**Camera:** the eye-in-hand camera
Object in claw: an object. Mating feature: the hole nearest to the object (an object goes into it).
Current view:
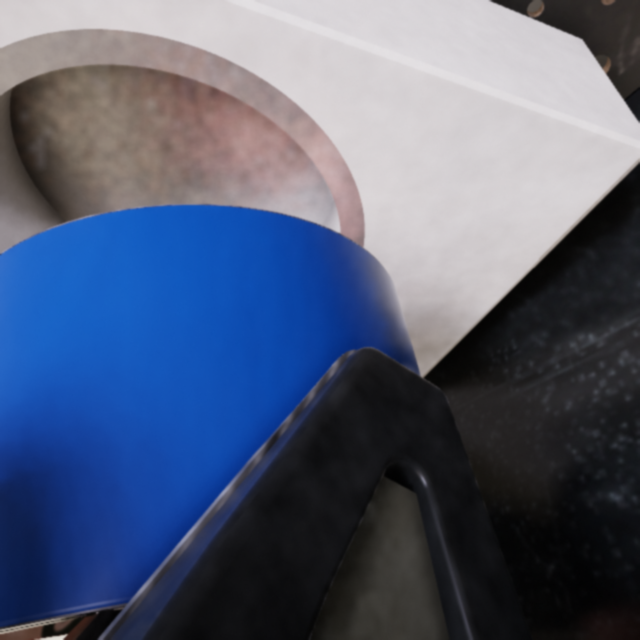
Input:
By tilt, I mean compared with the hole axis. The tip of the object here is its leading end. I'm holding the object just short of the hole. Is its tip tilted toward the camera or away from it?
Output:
Toward the camera.

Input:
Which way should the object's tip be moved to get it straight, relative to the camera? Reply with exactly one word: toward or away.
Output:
away

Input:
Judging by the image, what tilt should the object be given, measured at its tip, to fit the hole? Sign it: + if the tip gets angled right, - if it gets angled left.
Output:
11°

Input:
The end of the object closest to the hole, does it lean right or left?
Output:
It leans left.
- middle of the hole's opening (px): [165, 240]
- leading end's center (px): [201, 343]
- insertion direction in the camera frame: [0.00, -0.80, 0.60]
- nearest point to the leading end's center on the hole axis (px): [140, 340]
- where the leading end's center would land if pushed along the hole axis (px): [218, 244]
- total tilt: 12 degrees
